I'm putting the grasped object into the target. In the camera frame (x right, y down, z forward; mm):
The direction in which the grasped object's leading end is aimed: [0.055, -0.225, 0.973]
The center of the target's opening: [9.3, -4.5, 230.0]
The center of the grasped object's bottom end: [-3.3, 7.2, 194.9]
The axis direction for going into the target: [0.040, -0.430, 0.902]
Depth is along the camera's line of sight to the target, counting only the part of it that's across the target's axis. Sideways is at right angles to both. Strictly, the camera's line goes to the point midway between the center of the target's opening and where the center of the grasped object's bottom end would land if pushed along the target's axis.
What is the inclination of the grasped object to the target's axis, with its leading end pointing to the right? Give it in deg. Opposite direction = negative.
+1.5

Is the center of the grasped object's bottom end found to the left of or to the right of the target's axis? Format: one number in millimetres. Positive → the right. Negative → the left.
-11

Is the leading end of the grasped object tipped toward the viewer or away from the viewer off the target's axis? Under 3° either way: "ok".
away

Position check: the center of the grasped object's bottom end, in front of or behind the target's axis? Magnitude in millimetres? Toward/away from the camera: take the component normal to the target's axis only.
4 mm in front
